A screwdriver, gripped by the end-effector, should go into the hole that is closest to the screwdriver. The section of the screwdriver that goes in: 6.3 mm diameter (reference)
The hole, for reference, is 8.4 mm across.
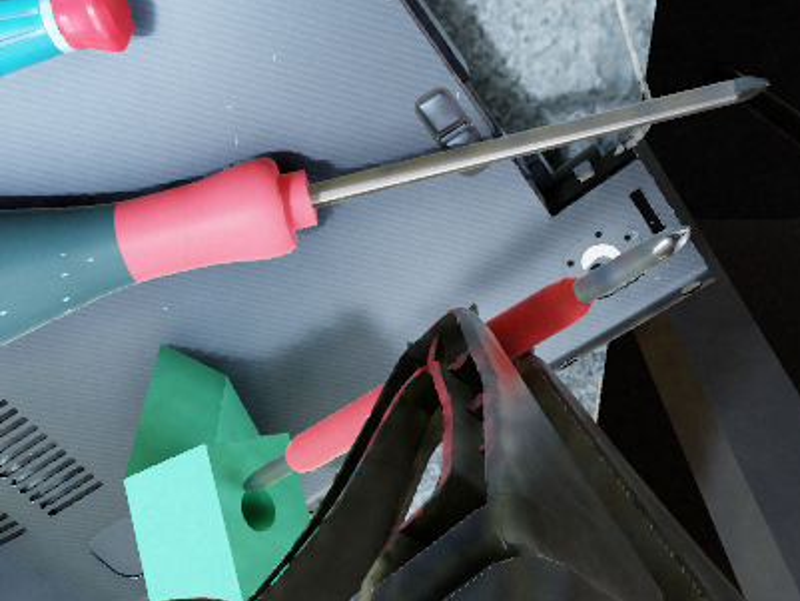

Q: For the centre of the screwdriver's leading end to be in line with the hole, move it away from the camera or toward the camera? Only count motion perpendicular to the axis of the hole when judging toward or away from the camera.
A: away
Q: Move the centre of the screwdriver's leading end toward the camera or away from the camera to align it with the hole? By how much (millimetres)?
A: away, 2.1 mm
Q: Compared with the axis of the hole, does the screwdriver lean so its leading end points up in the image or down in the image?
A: down
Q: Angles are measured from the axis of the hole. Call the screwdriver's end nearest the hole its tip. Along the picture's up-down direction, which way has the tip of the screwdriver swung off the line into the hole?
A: Downward
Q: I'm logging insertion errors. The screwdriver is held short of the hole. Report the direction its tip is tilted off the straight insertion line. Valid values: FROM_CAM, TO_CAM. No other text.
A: FROM_CAM
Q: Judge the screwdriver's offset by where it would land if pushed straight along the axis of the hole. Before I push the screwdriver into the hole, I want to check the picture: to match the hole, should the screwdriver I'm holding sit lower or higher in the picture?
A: lower
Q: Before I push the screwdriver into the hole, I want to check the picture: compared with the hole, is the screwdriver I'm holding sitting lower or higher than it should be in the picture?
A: higher
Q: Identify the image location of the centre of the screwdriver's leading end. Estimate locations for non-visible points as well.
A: (246, 486)
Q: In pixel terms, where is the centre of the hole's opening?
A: (258, 509)
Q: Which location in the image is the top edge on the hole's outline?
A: (251, 487)
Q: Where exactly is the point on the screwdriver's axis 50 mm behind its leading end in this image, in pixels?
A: (422, 385)
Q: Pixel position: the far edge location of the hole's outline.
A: (273, 502)
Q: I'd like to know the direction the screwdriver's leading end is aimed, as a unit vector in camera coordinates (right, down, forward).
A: [-0.69, 0.46, 0.56]
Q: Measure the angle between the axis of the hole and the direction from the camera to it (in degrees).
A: 45°
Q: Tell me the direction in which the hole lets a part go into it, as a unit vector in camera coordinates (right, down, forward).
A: [-0.80, 0.39, 0.45]
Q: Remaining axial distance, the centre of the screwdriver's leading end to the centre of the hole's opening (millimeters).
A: 1.1 mm
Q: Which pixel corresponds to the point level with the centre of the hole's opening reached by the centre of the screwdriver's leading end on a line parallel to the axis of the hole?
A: (242, 488)
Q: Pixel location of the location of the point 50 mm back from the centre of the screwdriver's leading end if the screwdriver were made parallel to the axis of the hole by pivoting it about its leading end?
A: (460, 400)
